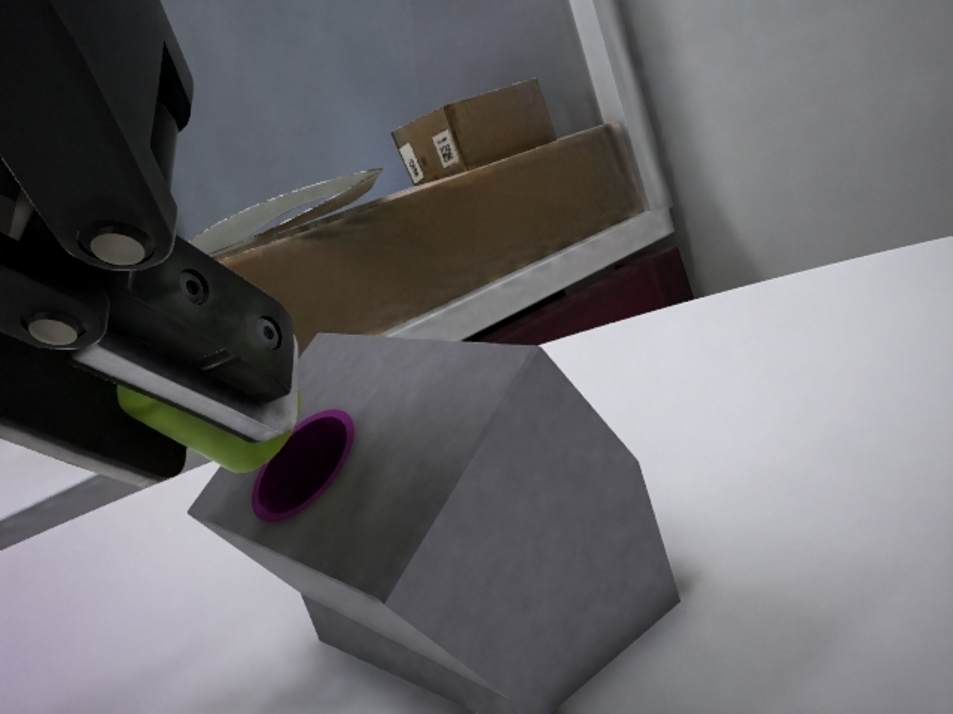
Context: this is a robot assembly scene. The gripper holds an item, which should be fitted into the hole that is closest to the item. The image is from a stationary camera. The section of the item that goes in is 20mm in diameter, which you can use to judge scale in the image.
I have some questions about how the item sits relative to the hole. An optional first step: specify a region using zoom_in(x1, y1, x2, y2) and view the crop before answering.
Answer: zoom_in(160, 350, 360, 550)
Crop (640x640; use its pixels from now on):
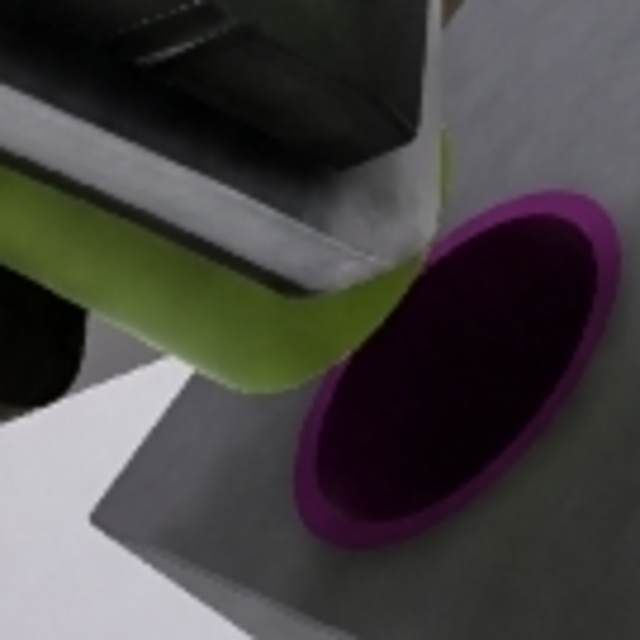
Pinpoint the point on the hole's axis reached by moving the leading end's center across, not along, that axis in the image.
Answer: (322, 256)
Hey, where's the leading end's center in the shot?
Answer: (322, 235)
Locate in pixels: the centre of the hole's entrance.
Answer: (453, 363)
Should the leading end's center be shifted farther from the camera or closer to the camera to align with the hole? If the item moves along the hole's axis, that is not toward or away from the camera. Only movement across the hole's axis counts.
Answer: Closer
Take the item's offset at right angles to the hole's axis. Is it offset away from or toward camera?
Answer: Away
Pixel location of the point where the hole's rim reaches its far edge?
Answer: (387, 308)
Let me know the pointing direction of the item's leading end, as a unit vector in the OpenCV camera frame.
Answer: [0.55, 0.49, 0.68]
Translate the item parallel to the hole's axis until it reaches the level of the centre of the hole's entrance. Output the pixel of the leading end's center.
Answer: (452, 342)
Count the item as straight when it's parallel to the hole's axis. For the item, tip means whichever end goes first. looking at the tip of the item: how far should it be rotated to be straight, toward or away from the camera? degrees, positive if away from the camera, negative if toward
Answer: -9°
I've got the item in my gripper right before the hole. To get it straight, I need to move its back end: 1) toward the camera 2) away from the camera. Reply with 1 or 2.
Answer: 2
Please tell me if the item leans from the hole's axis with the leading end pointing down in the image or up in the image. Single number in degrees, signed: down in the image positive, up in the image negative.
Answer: -6
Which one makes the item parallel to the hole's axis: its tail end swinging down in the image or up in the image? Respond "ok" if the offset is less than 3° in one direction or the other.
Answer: Up
